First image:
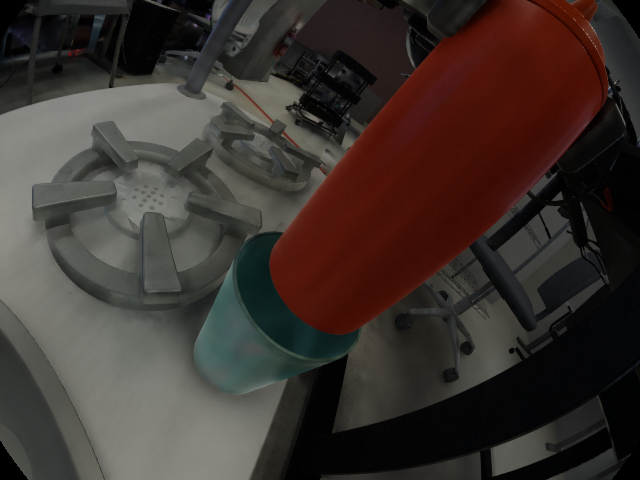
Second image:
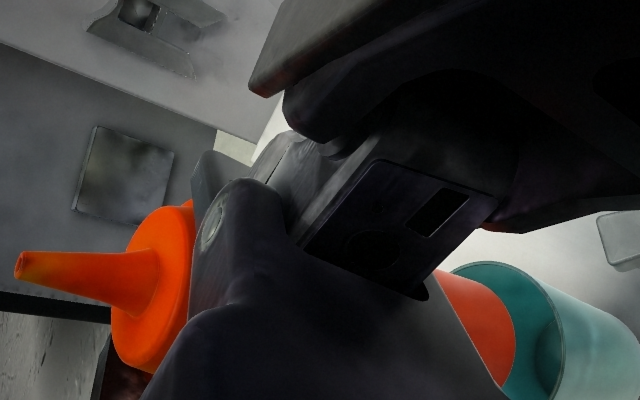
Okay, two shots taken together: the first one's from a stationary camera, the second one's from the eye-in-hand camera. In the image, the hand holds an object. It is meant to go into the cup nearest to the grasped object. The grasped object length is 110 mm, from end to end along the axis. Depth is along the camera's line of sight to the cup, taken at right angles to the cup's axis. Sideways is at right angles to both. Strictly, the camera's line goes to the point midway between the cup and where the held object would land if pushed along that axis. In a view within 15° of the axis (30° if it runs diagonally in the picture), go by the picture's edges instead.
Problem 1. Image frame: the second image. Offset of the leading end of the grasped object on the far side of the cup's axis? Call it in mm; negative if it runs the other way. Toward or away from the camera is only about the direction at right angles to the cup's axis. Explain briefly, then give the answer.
The second image: leading end at (459, 341), cup at (480, 344)
The first image: leading end at (321, 282), cup at (305, 289)
Let g be the gap along the axis, d the offset away from the second image's camera, and s the offset downward in the second image
s ≈ 0.3 mm
In the second image it looks 5.5 mm out along the axis: 0.53 g + 0.85 d = 5.5
In the first image it looks 4.7 mm out along the axis: 0.75 g - 0.46 d + 0.47 s = 4.7
Solving: g = 7.3 mm, d = 1.9 mm
Answer: +1.9
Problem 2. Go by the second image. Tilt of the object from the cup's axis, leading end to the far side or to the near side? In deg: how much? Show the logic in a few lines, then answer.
Leading end at (459, 341)
50 mm back along its center line: (324, 316)
If it were straight, that would be at (324, 318)
The difference has a component of 0.7 px to the far side
At about 3.12 px/mm, that's 0.7 / 3.12 = 0.2 mm
Its rear end leans asin(0.2 / 50) = 0° that way
Answer: 0°
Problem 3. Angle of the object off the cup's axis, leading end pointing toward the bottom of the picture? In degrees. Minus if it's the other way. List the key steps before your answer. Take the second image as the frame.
Leading end at (459, 341)
50 mm back along its center line: (324, 316)
If it were straight, that would be at (324, 318)
The difference has a component of 2.3 px toward the top of the picture
At about 4.76 px/mm, that's 2.3 / 4.76 = 0.5 mm
Its rear end leans asin(0.5 / 50) = 1° that way, so its leading end points toward the bottom of the picture
Answer: +1
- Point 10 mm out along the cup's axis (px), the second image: (459, 340)
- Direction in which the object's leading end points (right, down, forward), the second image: [0.74, 0.27, 0.62]
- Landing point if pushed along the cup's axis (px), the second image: (474, 344)
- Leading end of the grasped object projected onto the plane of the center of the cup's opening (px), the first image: (307, 294)
